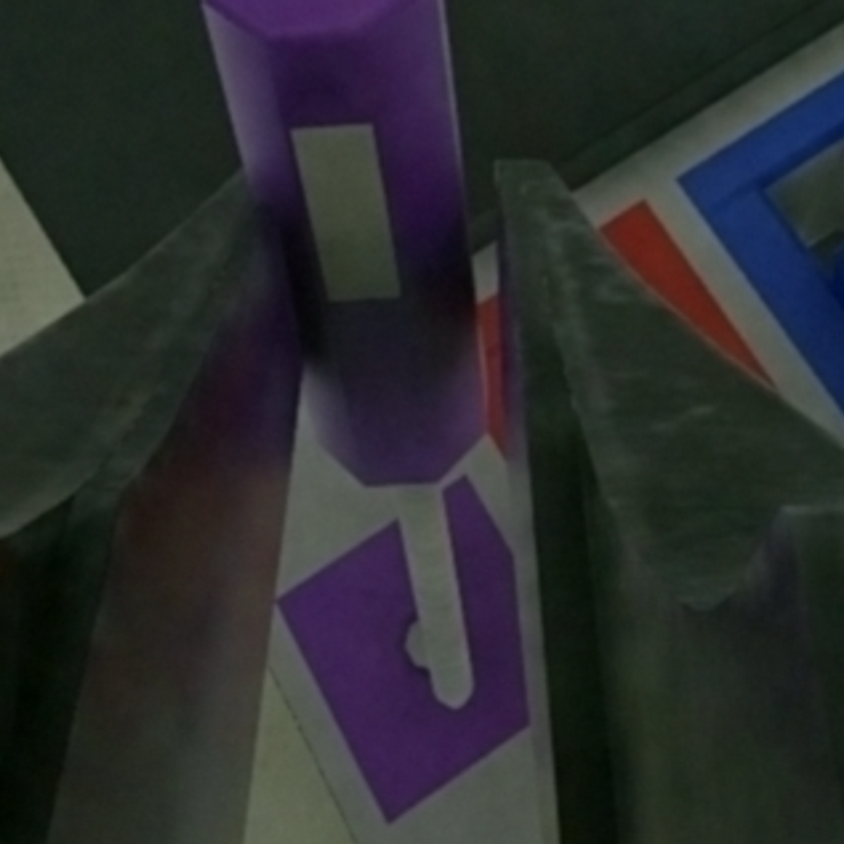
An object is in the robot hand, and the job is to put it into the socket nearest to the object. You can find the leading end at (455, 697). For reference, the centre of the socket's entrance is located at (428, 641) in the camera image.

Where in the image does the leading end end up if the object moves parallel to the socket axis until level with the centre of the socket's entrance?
(468, 702)

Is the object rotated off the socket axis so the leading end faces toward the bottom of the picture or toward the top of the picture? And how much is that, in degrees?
20° down

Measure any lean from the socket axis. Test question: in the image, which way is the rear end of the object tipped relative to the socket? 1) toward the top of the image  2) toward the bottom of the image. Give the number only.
1

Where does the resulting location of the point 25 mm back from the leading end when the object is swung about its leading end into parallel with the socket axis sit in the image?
(441, 691)

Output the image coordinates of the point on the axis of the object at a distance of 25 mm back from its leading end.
(439, 610)

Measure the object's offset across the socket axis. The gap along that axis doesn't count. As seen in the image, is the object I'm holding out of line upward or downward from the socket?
downward

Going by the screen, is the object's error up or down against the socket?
The error is down on the screen.

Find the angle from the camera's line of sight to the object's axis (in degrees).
22

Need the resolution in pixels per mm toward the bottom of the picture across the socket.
7.5

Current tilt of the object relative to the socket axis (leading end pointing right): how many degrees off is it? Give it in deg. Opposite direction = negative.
1

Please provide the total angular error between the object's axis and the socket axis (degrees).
20
